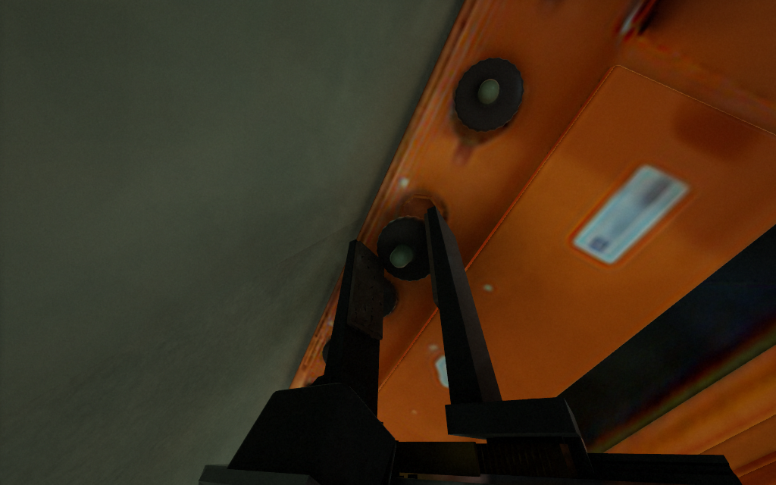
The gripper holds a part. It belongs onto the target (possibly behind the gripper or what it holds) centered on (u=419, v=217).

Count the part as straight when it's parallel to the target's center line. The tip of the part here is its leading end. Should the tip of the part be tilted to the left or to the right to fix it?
The tip should be tilted to the left.
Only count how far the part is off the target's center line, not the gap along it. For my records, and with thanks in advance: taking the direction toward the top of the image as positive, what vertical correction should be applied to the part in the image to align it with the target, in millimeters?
+9 mm
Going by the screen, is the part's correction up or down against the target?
The correction is up on the screen.
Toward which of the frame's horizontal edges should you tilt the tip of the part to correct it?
Toward the top edge
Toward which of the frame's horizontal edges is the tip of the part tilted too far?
Toward the bottom edge
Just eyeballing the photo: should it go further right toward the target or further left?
It should go further left.
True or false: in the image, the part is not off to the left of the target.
True
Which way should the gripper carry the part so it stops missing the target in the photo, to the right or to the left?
It should carry it to the left.
